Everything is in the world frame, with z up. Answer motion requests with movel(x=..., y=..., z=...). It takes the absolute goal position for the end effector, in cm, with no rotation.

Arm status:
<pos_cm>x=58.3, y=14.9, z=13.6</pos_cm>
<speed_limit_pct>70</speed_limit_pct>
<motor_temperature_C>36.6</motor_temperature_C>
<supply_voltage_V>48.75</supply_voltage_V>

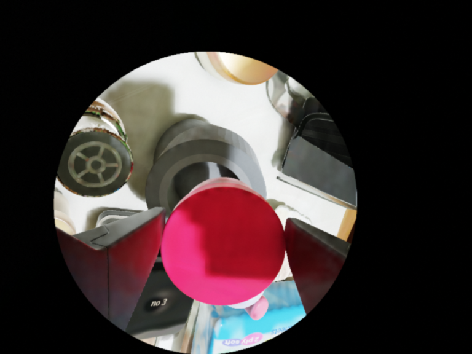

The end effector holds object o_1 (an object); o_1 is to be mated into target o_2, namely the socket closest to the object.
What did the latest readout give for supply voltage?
48.75 V
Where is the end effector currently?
x=58.3, y=14.9, z=13.6
